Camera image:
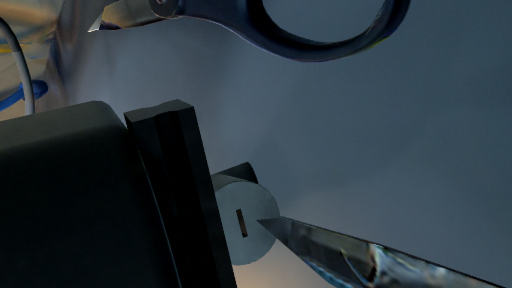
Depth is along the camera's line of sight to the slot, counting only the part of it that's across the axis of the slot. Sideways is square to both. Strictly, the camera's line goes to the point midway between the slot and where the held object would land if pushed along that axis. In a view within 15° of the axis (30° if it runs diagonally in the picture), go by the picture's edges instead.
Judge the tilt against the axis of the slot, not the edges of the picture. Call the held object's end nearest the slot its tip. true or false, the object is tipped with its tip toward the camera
true
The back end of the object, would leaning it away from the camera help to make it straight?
No
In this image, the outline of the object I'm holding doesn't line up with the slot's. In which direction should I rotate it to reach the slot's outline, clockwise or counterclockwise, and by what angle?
Counterclockwise, 14°.
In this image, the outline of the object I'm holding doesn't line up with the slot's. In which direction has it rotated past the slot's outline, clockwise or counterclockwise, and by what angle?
Clockwise, 14°.
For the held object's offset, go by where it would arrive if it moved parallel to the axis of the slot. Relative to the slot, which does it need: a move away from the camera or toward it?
toward
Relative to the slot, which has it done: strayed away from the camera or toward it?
away
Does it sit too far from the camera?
Yes.
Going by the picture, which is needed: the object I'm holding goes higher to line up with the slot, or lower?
lower
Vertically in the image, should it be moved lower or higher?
Lower
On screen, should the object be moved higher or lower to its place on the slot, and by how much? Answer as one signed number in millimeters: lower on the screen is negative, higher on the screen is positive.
-3.5 mm
